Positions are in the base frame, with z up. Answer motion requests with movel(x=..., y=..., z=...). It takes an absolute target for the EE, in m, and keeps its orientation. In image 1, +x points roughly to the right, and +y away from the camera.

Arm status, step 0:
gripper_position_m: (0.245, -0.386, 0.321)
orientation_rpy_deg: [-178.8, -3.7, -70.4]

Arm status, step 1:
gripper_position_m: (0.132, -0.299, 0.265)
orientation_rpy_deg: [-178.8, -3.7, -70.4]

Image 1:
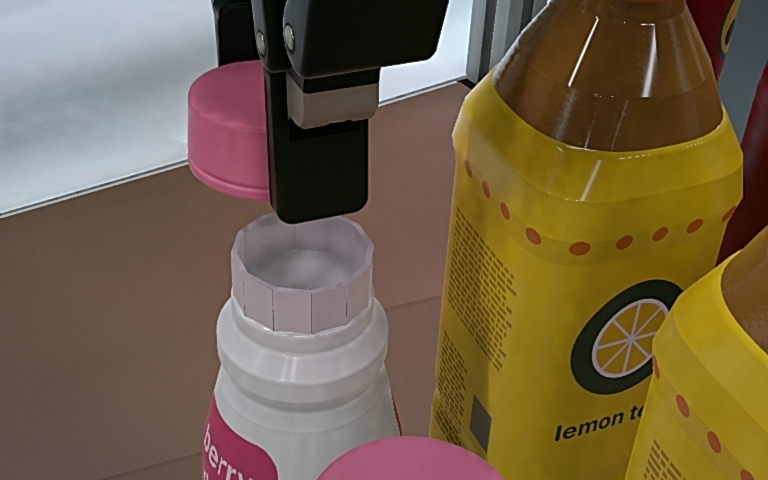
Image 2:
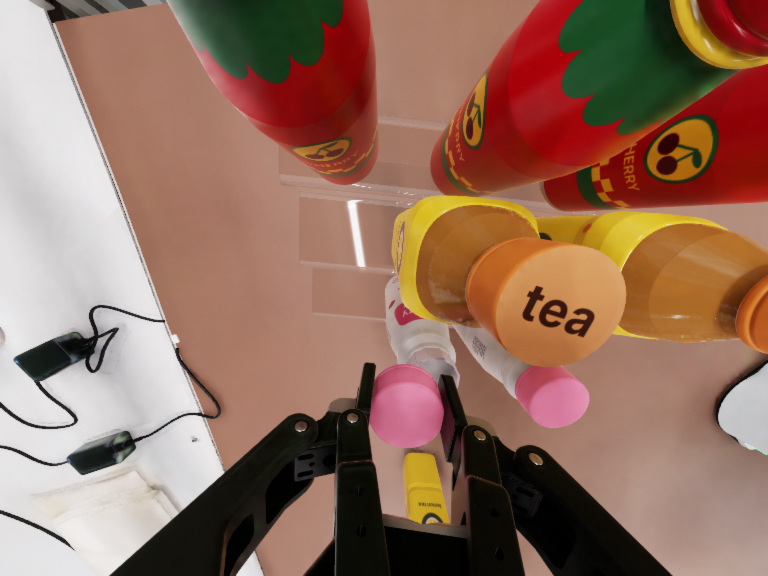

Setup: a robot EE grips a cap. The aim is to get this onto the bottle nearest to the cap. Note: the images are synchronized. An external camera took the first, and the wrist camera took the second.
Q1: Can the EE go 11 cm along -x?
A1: movel(x=0.022, y=-0.299, z=0.265)
